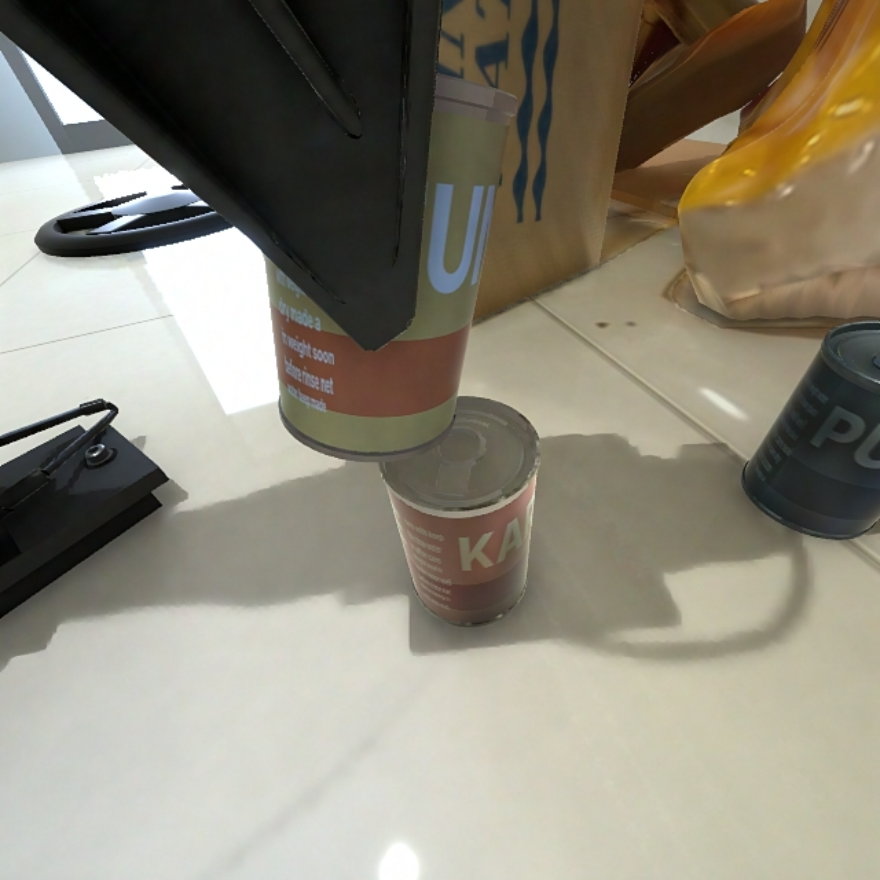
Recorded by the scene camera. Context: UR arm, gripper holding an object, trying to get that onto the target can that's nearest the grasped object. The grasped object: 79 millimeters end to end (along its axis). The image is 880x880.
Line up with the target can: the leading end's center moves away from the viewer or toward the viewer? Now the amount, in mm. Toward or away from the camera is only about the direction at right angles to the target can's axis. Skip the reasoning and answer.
toward, 7.3 mm

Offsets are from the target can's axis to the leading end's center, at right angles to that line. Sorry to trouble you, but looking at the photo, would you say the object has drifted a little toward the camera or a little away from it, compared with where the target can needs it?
away

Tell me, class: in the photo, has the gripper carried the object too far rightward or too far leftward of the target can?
It has carried it too far leftward.

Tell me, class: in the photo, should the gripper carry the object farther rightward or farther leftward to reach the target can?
It should carry it farther rightward.

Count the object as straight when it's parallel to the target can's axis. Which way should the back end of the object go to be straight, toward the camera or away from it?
Toward the camera, by 3°.

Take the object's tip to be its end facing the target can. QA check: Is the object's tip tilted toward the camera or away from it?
The tip is tilted 3° toward the camera.

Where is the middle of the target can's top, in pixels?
(458, 444)

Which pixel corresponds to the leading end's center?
(370, 406)

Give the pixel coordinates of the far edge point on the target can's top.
(444, 396)

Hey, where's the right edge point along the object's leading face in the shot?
(453, 409)

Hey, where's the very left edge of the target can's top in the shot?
(377, 458)

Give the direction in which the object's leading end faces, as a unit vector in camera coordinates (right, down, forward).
[-0.14, 0.78, 0.61]

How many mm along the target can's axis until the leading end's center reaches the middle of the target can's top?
16.0 mm

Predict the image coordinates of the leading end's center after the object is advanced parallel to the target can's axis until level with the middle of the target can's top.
(380, 443)

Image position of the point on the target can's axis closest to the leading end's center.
(454, 407)
